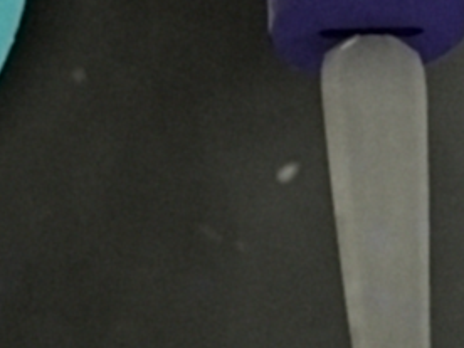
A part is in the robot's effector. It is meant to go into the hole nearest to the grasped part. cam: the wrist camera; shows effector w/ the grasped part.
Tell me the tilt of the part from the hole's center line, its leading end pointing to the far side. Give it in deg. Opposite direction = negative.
1
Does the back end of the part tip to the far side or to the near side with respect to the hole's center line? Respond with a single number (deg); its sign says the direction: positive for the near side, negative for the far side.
1
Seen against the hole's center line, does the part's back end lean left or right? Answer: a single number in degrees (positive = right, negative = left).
-1
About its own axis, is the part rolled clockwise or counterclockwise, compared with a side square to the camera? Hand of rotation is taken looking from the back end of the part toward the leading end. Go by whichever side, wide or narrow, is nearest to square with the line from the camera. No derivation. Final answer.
clockwise
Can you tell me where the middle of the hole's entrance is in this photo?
[370, 32]
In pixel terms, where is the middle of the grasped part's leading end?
[370, 37]
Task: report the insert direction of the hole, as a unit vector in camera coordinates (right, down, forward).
[-0.02, -0.95, 0.31]
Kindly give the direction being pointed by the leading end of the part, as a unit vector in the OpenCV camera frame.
[0.00, -0.95, 0.31]
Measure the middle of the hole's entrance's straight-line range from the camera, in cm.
19.2 cm
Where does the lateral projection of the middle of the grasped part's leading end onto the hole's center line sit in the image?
[370, 38]
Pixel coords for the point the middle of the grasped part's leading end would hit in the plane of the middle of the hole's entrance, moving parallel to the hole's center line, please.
[370, 30]
